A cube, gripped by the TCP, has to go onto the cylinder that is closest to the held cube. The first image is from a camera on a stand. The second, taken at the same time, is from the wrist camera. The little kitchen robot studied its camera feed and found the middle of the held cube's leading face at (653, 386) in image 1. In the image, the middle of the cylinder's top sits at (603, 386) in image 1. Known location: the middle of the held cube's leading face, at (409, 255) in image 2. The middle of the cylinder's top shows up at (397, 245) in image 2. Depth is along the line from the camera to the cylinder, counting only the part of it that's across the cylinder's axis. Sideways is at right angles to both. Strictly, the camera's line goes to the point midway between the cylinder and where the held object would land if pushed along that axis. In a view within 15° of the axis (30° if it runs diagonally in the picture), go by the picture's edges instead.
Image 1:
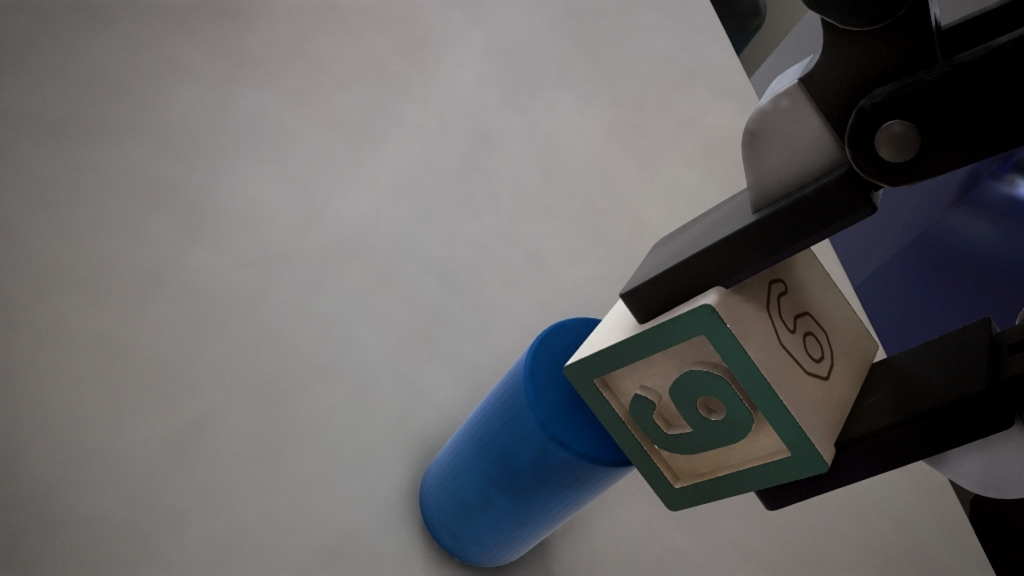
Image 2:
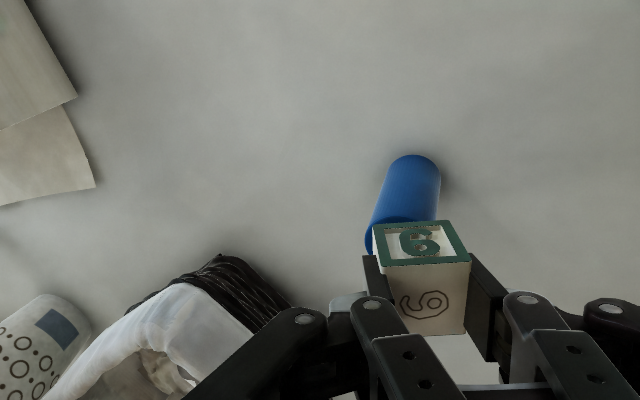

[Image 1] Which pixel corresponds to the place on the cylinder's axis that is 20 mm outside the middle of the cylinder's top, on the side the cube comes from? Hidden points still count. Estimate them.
(660, 333)
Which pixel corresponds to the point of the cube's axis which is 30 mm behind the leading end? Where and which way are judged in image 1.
(803, 329)
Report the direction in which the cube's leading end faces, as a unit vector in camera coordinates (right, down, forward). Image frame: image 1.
[-0.63, 0.35, 0.70]
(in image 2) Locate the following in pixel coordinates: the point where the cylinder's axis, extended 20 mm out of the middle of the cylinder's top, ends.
(390, 276)
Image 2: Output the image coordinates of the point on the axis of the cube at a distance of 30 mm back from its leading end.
(425, 301)
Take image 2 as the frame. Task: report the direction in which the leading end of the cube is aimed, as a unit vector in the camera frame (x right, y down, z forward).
[0.00, -0.41, 0.91]
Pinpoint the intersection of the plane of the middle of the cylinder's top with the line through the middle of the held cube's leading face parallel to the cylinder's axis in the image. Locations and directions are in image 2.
(411, 244)
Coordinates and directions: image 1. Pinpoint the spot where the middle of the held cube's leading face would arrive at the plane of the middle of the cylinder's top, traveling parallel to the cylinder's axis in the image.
(632, 404)
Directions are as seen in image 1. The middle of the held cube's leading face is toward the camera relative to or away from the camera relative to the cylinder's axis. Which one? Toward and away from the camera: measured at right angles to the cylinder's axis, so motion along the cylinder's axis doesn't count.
away
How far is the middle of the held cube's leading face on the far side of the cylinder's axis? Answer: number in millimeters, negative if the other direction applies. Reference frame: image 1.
2.1
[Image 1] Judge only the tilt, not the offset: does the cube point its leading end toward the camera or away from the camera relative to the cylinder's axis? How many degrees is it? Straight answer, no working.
toward, 8.9 deg
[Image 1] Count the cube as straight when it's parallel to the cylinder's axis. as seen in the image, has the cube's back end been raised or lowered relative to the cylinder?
it's been lowered.
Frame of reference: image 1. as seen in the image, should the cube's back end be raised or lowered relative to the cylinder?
it should be raised.
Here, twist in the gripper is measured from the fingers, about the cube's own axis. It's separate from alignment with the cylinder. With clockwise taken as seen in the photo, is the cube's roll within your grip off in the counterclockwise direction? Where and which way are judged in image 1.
Yes
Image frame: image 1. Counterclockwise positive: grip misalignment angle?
+1.7°
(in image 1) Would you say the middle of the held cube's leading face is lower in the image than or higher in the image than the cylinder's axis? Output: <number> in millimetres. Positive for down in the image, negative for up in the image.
5.6
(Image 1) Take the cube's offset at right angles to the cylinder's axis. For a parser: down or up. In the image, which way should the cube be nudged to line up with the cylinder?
up
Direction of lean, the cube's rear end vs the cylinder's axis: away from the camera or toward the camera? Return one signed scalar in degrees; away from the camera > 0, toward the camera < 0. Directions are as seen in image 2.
-9.1
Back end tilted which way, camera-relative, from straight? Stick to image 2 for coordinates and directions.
Toward the camera.
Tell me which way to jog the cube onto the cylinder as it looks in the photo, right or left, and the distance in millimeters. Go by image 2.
Left, 5.6 millimeters
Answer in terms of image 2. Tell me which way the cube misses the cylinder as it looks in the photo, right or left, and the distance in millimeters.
Right, 5.6 millimeters
